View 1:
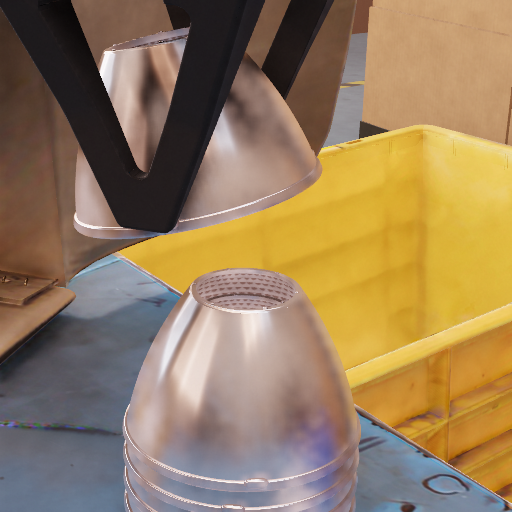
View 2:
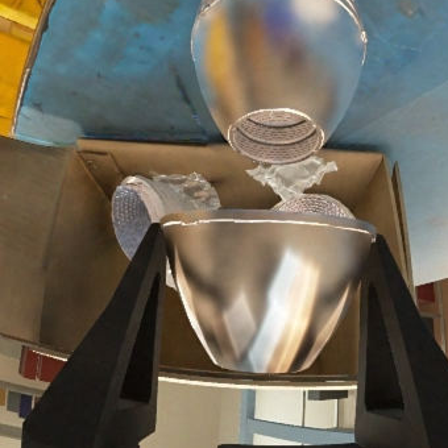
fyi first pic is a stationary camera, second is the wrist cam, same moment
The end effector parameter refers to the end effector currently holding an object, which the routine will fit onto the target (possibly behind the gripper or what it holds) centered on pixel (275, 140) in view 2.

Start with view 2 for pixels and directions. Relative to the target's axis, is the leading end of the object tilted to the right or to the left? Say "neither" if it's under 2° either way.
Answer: neither
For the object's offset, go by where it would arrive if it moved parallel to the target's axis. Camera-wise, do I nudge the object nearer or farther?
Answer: nearer
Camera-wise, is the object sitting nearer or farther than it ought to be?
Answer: farther
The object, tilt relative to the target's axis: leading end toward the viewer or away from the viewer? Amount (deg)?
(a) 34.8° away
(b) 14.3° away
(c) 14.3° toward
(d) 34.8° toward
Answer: c
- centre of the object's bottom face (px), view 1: [198, 195]
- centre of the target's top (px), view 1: [245, 288]
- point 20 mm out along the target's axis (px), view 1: [247, 222]
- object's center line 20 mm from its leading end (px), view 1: [182, 126]
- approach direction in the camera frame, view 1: [-0.03, 0.93, 0.36]
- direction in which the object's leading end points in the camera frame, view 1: [0.21, 0.93, 0.29]
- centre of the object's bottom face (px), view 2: [268, 229]
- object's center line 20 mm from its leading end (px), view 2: [265, 289]
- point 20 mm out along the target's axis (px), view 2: [274, 193]
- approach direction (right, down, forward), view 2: [0.04, -0.86, 0.51]
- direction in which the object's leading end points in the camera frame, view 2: [0.05, -0.96, 0.28]
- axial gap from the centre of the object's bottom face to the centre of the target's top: 25.7 mm
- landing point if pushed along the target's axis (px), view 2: [270, 163]
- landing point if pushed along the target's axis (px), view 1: [197, 279]
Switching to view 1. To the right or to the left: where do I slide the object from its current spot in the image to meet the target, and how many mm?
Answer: To the right, 13.9 mm
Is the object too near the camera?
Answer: No
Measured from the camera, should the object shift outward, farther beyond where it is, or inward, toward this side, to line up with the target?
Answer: Inward
